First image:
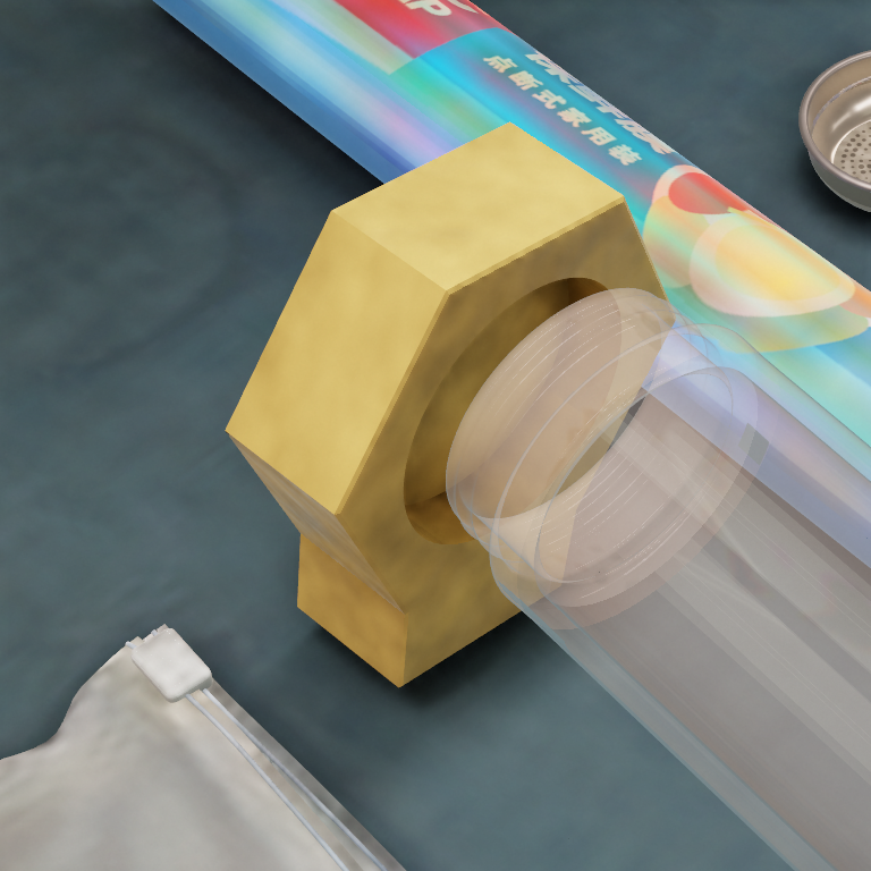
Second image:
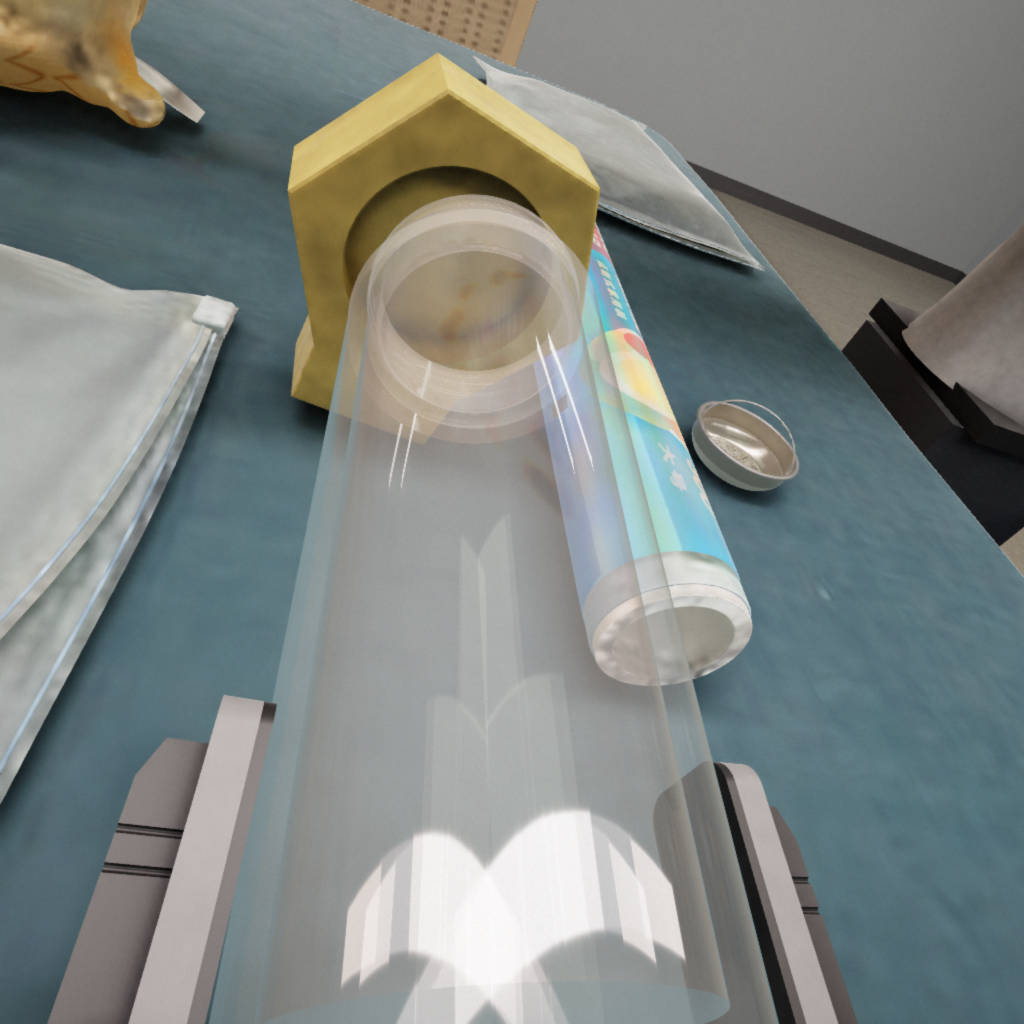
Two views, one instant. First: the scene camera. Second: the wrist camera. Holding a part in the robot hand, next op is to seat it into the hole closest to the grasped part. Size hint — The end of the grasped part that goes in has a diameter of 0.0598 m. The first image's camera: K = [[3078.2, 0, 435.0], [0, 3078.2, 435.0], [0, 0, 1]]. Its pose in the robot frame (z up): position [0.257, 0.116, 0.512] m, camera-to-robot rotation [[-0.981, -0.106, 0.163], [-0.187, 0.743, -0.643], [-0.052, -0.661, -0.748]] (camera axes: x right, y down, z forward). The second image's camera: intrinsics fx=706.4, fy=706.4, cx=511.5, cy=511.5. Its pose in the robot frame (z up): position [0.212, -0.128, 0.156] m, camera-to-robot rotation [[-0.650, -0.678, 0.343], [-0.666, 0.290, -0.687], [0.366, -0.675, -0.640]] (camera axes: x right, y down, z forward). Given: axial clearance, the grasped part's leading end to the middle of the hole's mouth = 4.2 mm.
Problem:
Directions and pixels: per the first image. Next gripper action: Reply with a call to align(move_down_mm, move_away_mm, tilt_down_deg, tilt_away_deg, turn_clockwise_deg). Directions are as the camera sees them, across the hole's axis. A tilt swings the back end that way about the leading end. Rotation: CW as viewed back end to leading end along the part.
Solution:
align(5.6, -5.4, -6, 1, 0)

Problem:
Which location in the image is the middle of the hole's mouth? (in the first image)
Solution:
(515, 413)

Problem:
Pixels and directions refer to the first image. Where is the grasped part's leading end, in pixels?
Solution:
(558, 408)

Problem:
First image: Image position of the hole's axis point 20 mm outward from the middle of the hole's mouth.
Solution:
(589, 466)

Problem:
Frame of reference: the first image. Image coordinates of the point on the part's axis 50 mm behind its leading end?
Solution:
(731, 563)

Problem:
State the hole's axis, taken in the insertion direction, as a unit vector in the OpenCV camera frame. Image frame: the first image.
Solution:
[-0.70, -0.51, 0.50]

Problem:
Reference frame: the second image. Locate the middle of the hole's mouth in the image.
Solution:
(449, 274)

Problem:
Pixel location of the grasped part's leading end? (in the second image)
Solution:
(474, 294)

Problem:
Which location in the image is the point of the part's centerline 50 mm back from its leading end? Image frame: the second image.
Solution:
(477, 401)

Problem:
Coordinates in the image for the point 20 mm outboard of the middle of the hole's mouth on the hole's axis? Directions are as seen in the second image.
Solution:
(456, 311)

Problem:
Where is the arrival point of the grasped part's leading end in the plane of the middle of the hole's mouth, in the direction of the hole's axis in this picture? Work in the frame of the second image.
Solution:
(472, 286)

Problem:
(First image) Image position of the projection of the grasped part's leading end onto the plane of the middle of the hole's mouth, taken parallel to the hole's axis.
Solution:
(542, 397)

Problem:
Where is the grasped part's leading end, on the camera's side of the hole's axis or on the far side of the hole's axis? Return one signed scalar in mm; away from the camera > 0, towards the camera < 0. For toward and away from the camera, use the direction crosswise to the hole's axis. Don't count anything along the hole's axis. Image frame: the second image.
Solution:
5

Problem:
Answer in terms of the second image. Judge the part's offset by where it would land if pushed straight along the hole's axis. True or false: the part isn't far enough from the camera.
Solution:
False
